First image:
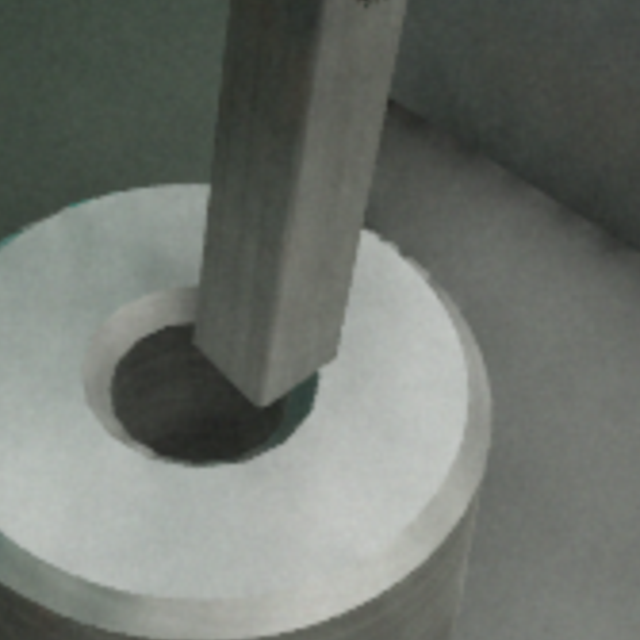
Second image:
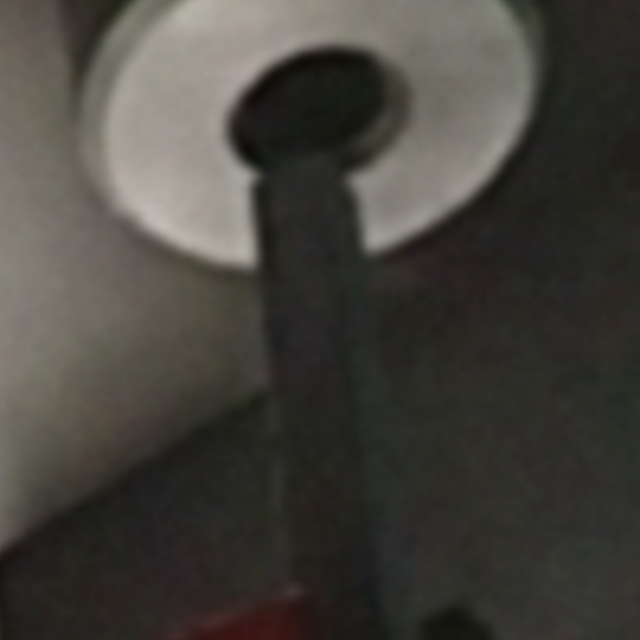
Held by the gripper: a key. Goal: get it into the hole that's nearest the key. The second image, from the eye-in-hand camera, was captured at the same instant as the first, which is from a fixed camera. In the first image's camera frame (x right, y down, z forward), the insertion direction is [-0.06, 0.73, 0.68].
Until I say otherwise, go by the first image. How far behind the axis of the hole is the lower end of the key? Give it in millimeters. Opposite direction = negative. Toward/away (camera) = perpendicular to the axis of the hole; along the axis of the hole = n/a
-1

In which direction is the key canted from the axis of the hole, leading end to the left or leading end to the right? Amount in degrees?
3° left

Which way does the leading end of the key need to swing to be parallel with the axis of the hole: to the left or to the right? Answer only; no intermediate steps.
Right

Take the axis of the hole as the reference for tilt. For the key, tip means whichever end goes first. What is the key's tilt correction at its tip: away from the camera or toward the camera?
The tip needs 6° toward the camera.

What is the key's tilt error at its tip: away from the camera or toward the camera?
The tip is off by 6° away from the camera.
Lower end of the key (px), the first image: (264, 350)
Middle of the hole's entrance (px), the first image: (201, 372)
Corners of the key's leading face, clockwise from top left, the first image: (187, 342), (269, 288), (341, 358), (258, 415)
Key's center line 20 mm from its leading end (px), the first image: (291, 173)
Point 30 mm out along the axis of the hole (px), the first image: (212, 71)
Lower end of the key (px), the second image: (302, 185)
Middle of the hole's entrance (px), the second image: (319, 116)
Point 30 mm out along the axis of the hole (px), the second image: (388, 360)
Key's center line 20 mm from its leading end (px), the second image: (322, 352)
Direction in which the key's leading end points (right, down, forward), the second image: [-0.08, -0.80, 0.60]
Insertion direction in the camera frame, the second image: [-0.19, -0.77, 0.61]
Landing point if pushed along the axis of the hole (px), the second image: (293, 152)
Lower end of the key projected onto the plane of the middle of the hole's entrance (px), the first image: (261, 389)

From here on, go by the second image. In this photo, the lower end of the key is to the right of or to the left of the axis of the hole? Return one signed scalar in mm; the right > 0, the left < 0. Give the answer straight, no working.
-3

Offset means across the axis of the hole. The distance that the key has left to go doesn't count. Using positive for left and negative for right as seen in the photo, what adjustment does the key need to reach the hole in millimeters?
-3 mm
